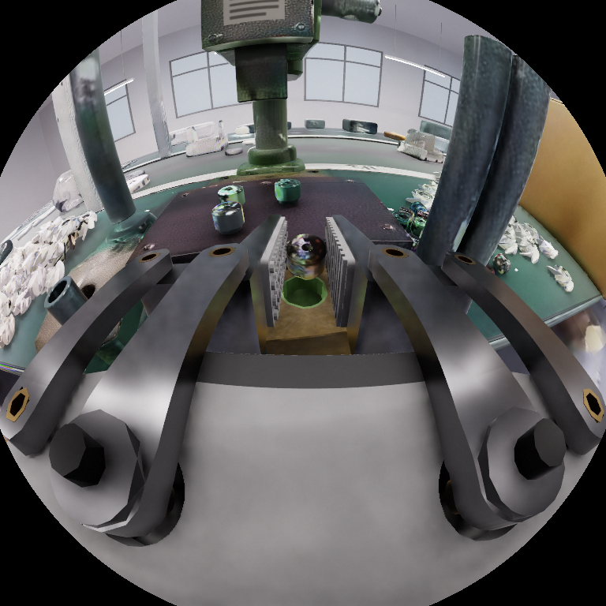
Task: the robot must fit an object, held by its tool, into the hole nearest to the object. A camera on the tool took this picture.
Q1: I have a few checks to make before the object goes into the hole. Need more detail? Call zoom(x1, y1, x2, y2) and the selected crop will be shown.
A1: zoom(250, 220, 360, 330)
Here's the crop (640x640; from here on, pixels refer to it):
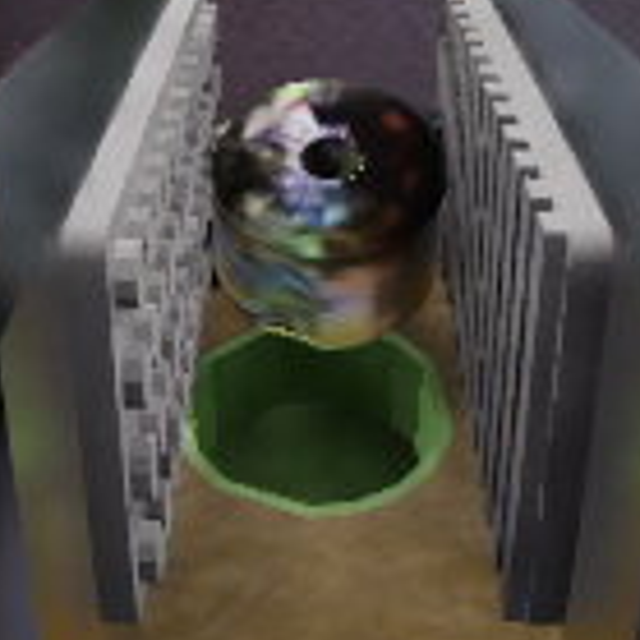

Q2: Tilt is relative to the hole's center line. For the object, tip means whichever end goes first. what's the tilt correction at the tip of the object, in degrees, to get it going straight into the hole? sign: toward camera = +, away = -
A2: +12°

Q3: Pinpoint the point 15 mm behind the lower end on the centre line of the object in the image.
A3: [329, 171]

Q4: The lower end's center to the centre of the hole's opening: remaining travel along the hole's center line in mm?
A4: 4.2 mm

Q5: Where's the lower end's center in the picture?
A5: [327, 286]

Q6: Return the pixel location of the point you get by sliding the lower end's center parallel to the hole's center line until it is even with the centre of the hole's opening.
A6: [326, 322]

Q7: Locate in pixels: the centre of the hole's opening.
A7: [314, 408]

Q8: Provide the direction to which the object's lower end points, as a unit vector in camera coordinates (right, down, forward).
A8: [0.00, 0.47, 0.88]

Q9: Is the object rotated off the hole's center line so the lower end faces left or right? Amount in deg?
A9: 0°

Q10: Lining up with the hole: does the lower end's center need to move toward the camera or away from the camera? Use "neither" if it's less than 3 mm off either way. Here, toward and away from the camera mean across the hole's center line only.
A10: Toward

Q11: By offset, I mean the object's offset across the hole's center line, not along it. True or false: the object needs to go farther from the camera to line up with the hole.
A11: False
